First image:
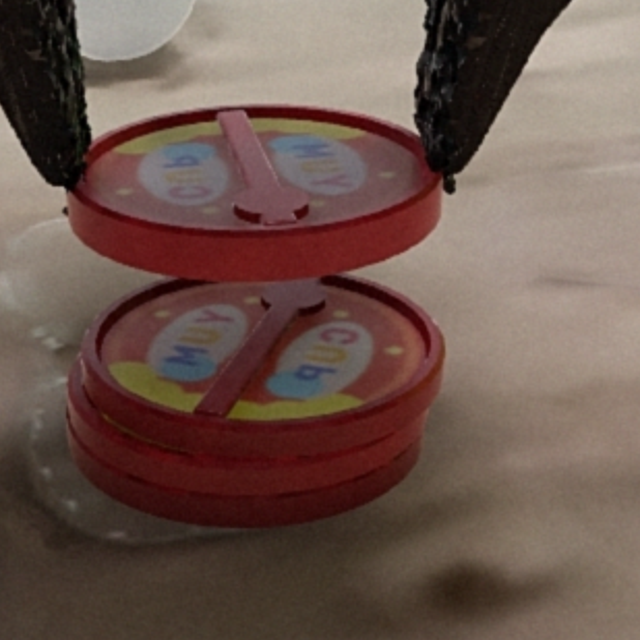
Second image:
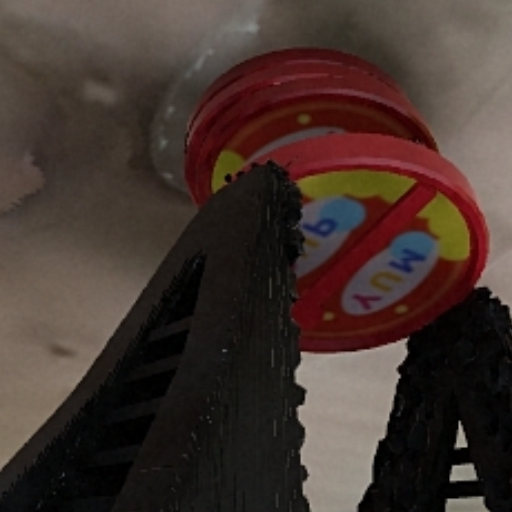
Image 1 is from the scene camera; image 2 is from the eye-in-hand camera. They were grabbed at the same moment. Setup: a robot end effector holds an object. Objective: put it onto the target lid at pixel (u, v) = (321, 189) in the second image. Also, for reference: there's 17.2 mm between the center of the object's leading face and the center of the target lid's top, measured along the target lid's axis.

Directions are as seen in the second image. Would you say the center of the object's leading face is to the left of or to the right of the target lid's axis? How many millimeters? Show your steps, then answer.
Leading end at x=342, y=241, target lid at x=321, y=189
Gap along the axis ≈ 17.2 mm
Pushed straight on, it lands at x=334, y=173
Its miss has a component of 14.8 px to the right
Scale that way ≈ 4.99 px/mm
Offset = 14.8 / 4.99 = 3.0 mm
Final answer: right, 3.0 mm

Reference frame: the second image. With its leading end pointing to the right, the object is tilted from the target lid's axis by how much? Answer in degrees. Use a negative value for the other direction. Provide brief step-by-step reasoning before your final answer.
Leading end at x=342, y=241
10 mm back along its center line: x=348, y=287
If it were straight, that would be at x=348, y=288
The difference has a component of 0.1 px to the right
At about 6.03 px/mm, that's 0.1 / 6.03 = 0.0 mm
Its tail end leans asin(0.0 / 10) = 0° that way
Final answer: 0

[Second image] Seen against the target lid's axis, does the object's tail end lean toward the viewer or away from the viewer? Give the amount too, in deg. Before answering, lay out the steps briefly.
If it were straight, the object would be seen about 50° from end-on
It's seen about 49° from end-on
Its tail end leans 50 - 49 = 1° toward the viewer, so its leading end points away from the viewer
Final answer: toward, 1°

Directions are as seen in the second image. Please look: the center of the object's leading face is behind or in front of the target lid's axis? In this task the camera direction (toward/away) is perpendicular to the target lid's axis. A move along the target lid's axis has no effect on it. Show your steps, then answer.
The second image: leading end at x=342, y=241, target lid at x=321, y=189
The first image: leading end at x=254, y=206, target lid at x=262, y=336
Let g be the gap along the axis, d the offset away from the second image's camera, and s the offset to the right in the second image
s ≈ 3.0 mm
In the second image it looks 9.5 mm out along the axis: 0.71 g + 0.7 d - 0.01 s = 9.5
In the first image it looks 17.5 mm out along the axis: 0.89 g - 0.29 d + 0.34 s = 17.5
Solving: g = 17.3 mm, d = -3.9 mm
Final answer: in front
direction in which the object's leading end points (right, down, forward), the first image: [0.03, 0.87, 0.50]
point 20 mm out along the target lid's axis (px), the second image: x=328, y=270
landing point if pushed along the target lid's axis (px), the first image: x=254, y=321
